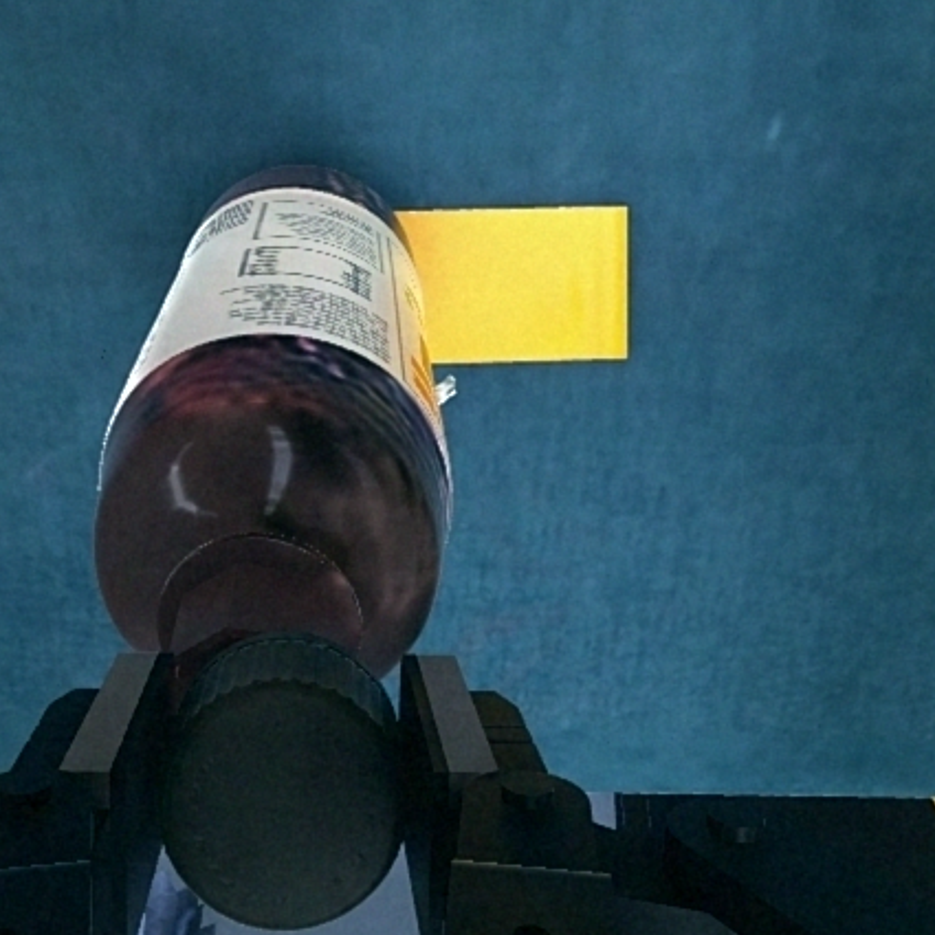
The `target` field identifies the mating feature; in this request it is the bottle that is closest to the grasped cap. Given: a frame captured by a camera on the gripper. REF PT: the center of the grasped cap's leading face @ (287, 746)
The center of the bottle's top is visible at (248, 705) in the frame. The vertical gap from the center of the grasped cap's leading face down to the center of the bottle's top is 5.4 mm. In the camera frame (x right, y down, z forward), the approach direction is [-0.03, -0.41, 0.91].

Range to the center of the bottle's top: 16.0 cm
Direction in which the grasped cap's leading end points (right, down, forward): [-0.05, -0.11, 0.99]
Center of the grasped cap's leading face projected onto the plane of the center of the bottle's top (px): (289, 720)
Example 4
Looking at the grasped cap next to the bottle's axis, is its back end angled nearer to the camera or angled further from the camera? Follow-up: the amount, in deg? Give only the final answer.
Nearer, 18°
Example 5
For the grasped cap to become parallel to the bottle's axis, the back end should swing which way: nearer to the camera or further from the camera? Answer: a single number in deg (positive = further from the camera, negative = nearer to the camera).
18
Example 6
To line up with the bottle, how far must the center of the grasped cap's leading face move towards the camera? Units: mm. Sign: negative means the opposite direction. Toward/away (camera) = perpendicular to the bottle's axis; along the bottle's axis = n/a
1.9
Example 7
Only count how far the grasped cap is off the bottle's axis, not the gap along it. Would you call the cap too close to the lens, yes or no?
No
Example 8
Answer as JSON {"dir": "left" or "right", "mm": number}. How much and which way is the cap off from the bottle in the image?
{"dir": "right", "mm": 5.5}
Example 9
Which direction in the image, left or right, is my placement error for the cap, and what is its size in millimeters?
Right, 5.5 mm
